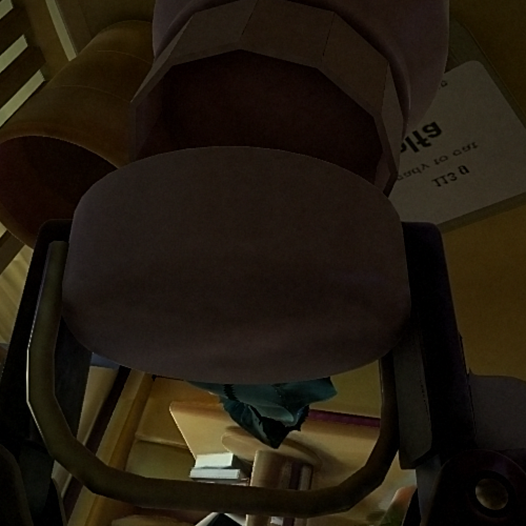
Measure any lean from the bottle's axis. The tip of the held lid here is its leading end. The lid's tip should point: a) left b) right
b

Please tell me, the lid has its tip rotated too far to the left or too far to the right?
Too far to the left.

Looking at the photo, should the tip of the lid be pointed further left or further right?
It should be pointed further right.

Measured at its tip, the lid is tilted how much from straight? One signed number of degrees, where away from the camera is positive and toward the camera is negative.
-11.3°

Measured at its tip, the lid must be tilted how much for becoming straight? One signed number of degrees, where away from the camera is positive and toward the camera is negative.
+11.3°

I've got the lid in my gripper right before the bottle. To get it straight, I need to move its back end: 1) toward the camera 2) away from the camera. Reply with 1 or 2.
1

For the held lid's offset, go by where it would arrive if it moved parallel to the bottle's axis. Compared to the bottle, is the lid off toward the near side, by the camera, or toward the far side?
Toward the far side, 6.6 mm.
